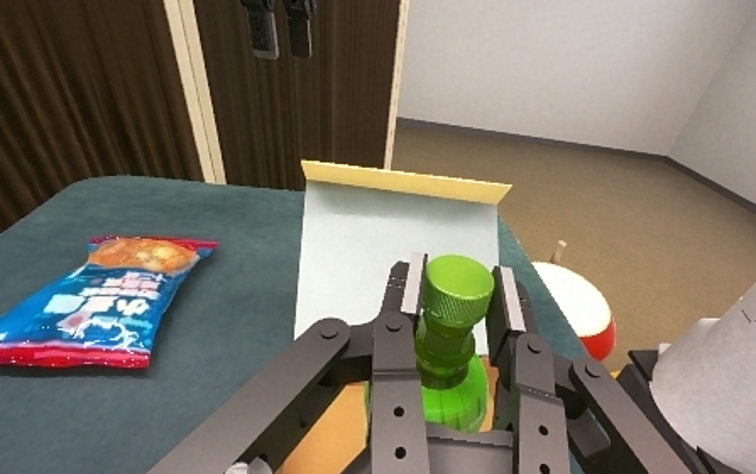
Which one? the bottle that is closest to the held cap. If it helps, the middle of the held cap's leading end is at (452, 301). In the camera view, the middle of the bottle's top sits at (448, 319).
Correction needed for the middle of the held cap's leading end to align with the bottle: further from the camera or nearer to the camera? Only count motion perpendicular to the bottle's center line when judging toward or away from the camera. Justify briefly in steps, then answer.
Lower end at (452, 301), bottle at (448, 319)
Gap along the axis ≈ 12.6 mm
Pushed straight on, it lands at (447, 321)
Its miss has a component of 2.7 px nearer to the camera
Scale that way ≈ 1.57 px/mm
Offset = 2.7 / 1.57 = 1.7 mm
Final answer: Further
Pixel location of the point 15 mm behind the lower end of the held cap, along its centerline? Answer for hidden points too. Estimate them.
(460, 275)
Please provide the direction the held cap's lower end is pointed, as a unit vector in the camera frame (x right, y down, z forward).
[-0.19, 0.81, 0.55]
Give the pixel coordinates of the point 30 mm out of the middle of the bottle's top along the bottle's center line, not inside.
(463, 269)
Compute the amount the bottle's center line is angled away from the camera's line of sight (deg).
45°
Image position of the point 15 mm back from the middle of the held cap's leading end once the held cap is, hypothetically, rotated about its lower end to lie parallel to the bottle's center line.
(460, 276)
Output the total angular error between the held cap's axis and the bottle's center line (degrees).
1°
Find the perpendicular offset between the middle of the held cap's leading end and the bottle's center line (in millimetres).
1.8 mm
